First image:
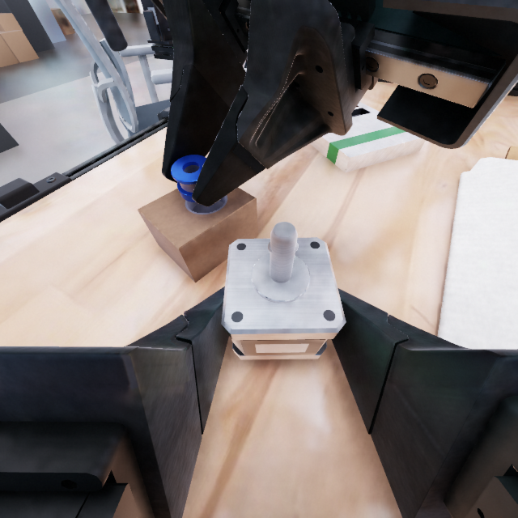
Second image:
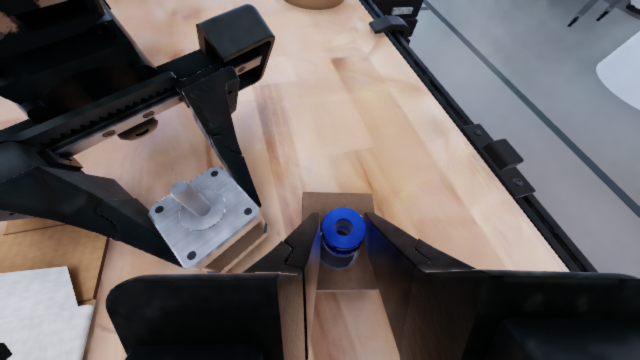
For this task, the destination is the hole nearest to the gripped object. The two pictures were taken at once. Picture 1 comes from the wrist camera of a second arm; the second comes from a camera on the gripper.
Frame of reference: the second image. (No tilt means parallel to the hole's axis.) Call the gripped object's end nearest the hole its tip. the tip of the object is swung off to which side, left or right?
right

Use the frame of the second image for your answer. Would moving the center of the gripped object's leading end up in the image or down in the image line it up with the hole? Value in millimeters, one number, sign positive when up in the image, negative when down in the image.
-2.3

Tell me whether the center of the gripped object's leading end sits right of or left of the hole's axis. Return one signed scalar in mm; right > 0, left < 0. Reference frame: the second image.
+1.2

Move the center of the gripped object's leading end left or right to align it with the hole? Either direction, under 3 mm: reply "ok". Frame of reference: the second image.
ok

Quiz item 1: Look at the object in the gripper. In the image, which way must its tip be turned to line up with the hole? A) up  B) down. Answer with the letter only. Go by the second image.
A

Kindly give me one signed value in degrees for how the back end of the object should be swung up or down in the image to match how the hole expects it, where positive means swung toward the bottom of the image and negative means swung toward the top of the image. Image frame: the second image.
+5.4°
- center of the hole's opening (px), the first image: (206, 200)
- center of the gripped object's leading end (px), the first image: (198, 189)
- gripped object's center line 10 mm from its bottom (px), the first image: (193, 174)
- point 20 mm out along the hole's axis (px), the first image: (197, 168)
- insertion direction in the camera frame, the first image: [0.03, 0.61, 0.80]
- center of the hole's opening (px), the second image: (337, 245)
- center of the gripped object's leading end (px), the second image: (342, 237)
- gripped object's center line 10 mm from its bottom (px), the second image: (343, 230)
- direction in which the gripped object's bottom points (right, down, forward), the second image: [0.03, 0.57, 0.82]
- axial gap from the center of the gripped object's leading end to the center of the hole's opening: 8.2 mm
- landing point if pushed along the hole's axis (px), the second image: (339, 241)
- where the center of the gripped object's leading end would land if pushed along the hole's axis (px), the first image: (201, 201)

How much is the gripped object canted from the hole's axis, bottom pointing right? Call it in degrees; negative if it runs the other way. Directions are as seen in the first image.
+2.0

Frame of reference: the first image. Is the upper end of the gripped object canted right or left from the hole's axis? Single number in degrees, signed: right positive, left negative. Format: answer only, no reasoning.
-2.0
